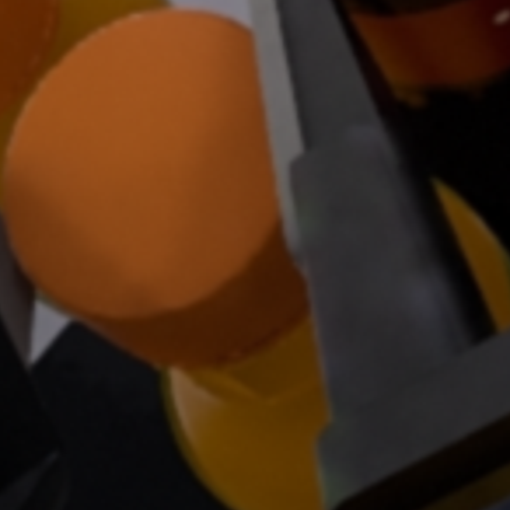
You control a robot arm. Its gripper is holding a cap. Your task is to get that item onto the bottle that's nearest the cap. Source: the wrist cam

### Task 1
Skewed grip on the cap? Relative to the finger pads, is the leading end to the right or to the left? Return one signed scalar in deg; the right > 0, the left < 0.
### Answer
0
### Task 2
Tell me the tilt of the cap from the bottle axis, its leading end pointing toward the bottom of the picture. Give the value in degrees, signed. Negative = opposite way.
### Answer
0
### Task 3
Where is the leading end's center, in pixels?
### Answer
(212, 211)
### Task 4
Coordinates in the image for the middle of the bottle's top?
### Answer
(229, 249)
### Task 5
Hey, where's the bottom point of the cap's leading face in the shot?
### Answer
(205, 371)
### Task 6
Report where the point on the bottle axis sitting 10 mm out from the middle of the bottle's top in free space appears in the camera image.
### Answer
(196, 222)
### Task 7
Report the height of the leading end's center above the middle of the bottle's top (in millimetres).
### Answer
14 mm
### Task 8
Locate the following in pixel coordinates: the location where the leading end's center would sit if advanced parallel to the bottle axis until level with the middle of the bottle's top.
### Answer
(255, 249)
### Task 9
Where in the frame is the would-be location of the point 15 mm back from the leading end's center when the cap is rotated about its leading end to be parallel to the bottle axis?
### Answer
(157, 165)
